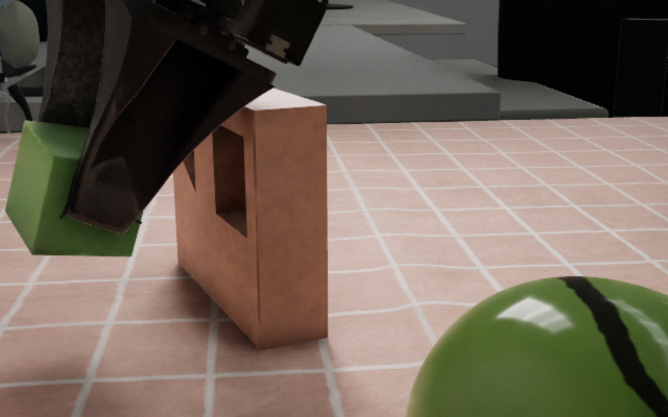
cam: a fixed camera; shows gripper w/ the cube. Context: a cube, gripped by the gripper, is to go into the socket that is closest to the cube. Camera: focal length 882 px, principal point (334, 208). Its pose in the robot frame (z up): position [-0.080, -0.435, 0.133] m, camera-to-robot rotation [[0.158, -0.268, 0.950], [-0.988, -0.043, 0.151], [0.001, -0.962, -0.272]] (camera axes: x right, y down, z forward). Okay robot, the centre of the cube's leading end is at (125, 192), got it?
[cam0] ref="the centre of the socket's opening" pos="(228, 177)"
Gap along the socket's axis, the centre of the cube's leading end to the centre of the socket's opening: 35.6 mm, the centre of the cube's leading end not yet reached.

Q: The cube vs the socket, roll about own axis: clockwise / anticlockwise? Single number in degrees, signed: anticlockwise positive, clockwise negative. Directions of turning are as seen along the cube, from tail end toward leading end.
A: -10.7
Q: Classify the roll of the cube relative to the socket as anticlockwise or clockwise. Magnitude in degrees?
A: 10.7° clockwise
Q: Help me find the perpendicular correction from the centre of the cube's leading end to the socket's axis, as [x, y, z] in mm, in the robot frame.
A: [-6.1, -4.2, 3.3]
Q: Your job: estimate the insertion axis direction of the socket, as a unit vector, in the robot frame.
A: [0.56, -0.83, 0.00]
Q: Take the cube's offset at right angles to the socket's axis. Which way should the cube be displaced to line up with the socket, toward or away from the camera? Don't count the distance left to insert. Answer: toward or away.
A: toward
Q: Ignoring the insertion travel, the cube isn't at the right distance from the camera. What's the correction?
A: Bring it closer to the camera.
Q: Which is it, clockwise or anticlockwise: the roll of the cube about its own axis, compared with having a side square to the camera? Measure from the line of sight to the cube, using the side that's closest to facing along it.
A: Clockwise
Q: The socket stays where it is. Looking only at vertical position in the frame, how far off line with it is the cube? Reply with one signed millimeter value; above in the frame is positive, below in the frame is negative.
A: -1.3 mm
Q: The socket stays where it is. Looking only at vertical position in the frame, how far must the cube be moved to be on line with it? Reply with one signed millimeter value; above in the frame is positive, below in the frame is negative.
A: +1.3 mm
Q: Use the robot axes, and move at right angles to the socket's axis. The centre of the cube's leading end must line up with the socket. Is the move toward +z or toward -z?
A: +z
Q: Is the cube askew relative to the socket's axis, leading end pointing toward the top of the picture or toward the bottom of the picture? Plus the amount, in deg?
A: 10.8° down
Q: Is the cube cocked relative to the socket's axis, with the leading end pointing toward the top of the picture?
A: No
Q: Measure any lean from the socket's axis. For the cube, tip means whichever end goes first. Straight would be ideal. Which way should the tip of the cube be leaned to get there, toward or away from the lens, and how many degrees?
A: Toward the lens, 13.5°
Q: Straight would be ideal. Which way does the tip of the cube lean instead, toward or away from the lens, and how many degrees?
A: Away from the lens, 13.5°
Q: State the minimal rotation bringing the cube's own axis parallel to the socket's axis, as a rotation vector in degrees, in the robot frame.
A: [-11, -8, -10]
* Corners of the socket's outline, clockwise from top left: (211, 121), (244, 136), (247, 238), (215, 213)
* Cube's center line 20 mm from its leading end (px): (70, 187)
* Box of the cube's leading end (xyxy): [98, 130, 156, 257]
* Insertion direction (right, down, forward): [0.90, -0.12, 0.41]
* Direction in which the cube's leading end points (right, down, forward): [0.79, 0.08, 0.61]
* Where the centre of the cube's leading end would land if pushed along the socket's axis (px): (222, 182)
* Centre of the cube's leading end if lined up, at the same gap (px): (130, 188)
